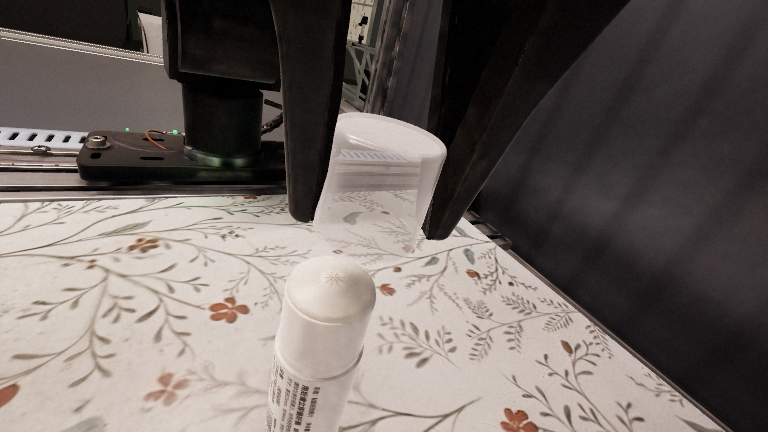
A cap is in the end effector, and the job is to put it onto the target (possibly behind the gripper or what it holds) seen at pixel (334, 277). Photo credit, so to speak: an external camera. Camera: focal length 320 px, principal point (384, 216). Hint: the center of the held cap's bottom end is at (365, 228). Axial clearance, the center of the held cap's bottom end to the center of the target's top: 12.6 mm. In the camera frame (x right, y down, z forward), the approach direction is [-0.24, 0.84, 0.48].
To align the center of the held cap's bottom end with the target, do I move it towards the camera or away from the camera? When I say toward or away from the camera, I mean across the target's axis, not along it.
towards
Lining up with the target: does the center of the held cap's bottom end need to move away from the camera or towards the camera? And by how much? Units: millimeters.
towards, 5.8 mm
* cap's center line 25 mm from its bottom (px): (391, 132)
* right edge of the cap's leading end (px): (415, 241)
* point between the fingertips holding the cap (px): (372, 216)
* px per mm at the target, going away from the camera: 2.7
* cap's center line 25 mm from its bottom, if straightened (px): (390, 132)
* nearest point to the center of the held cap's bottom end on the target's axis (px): (343, 237)
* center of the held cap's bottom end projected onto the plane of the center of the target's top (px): (355, 267)
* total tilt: 1.1°
